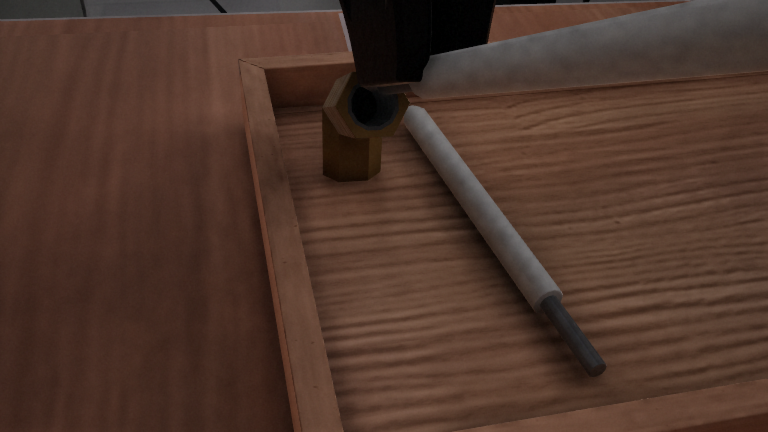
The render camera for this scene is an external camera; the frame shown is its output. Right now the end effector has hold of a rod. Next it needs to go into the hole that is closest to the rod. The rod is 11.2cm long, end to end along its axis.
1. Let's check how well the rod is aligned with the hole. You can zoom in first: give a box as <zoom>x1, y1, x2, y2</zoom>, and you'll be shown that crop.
<zoom>300, 0, 460, 160</zoom>
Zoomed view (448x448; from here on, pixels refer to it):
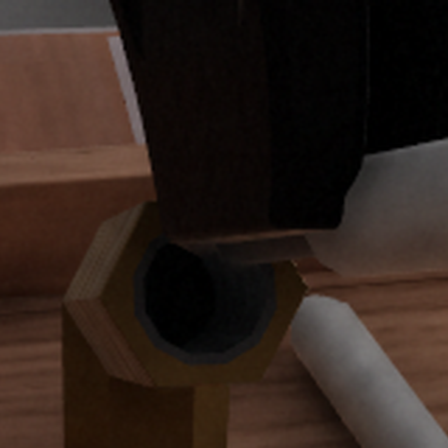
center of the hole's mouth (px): [205, 292]
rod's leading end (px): [240, 235]
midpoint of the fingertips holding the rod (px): [344, 242]
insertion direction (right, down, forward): [-0.15, -0.13, 0.98]
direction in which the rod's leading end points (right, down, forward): [-0.36, -0.11, 0.93]
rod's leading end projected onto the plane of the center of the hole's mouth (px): [235, 236]
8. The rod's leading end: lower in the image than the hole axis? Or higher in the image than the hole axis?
higher
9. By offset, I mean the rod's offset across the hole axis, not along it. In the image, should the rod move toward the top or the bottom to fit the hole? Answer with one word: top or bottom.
bottom
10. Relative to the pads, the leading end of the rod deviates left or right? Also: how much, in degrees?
right, 1.8 deg
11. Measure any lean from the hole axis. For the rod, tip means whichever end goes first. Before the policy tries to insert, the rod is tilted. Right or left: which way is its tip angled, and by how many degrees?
Left, 12.4 degrees
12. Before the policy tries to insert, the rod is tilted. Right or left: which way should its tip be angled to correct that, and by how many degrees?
Right, 12.4 degrees
